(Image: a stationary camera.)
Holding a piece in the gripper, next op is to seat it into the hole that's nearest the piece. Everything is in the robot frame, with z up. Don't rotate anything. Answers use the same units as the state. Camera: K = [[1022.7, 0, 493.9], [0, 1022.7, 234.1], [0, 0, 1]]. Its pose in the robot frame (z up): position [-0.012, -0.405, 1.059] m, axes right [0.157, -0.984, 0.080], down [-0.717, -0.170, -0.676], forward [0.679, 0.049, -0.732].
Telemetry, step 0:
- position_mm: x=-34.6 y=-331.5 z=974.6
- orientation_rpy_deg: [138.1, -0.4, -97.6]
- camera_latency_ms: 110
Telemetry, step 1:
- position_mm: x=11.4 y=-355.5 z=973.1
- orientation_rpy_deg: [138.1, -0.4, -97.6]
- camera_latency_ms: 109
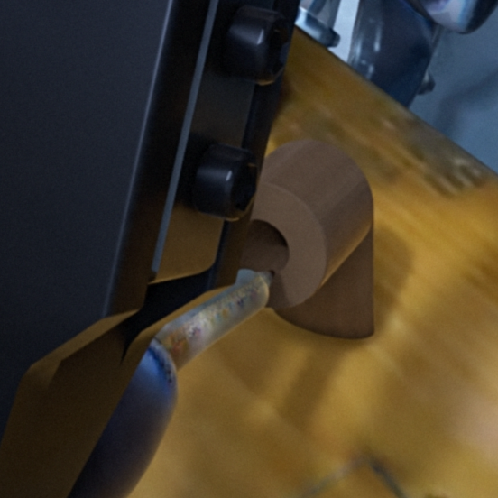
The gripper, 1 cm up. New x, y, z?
x=11.4 y=-355.5 z=983.1
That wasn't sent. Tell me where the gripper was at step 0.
x=-34.6 y=-331.5 z=974.6
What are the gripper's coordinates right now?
x=11.4 y=-355.5 z=973.1
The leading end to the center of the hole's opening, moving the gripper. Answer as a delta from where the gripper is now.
x=3.3 y=2.6 z=1.6
